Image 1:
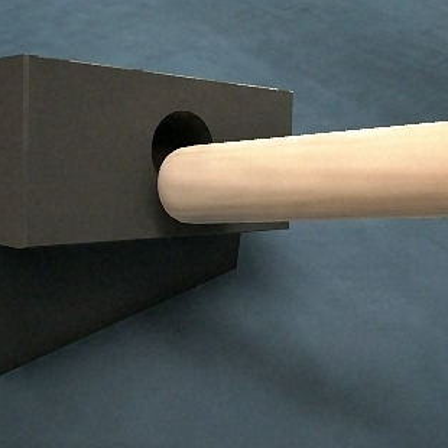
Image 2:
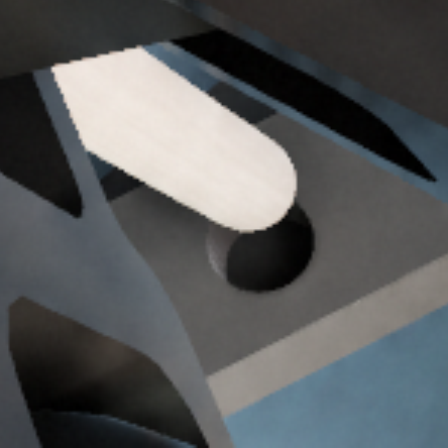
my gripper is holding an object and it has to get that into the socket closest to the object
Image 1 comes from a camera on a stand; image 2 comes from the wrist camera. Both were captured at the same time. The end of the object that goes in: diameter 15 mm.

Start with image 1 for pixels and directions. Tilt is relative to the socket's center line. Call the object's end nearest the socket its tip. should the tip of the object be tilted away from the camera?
yes
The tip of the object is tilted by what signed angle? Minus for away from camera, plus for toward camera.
+9.4°
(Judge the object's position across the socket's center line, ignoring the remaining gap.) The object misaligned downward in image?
Yes
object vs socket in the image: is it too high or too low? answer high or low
low
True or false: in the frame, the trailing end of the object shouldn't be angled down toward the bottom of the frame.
False
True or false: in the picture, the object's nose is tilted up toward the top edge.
False
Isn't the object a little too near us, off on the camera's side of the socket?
Yes
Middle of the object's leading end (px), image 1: [178, 185]
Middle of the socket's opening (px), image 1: [183, 150]
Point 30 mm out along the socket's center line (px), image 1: [298, 151]
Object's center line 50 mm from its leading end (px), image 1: [424, 170]
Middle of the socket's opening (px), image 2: [259, 240]
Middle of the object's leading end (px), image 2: [253, 186]
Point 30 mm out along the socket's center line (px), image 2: [208, 158]
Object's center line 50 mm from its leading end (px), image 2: [123, 92]
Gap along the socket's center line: 2.5 mm
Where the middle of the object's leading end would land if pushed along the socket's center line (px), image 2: [257, 192]
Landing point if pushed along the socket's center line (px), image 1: [170, 185]
